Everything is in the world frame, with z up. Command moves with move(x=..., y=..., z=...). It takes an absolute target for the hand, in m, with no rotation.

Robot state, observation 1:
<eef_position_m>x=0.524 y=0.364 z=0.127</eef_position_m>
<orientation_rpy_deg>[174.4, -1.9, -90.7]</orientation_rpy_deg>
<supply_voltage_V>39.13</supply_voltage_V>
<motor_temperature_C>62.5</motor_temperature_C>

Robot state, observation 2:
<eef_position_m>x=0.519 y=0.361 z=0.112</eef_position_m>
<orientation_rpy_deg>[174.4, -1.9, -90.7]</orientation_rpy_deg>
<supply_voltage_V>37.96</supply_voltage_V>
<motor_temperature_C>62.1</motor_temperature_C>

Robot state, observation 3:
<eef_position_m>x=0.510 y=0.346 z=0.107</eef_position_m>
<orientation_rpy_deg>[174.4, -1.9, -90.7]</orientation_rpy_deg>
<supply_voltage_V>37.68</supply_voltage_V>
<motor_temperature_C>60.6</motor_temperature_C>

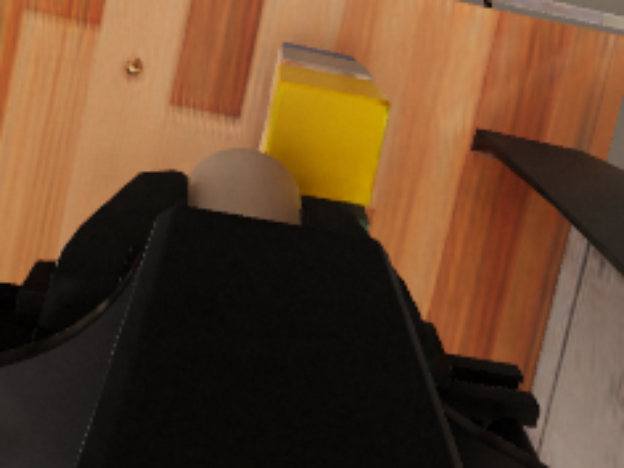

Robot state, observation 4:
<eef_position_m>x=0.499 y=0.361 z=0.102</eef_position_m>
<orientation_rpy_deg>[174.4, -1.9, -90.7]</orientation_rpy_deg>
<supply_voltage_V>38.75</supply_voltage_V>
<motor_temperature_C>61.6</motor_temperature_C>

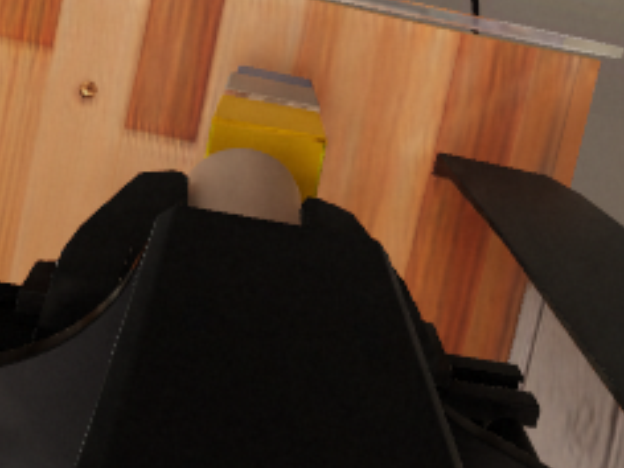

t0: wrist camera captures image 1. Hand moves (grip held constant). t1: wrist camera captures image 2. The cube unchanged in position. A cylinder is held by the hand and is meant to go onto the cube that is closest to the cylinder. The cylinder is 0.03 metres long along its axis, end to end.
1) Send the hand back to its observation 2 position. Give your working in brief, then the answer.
Now at x=0.499 y=0.361 z=0.102
Move by x=0.020 y=0.000 z=0.010
x: 0.499 + 0.020 = 0.519
y: 0.361 + 0.000 = 0.361
z: 0.102 + 0.010 = 0.112
Answer: move(x=0.519, y=0.361, z=0.112)

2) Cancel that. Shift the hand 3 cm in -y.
move(x=0.499, y=0.331, z=0.102)
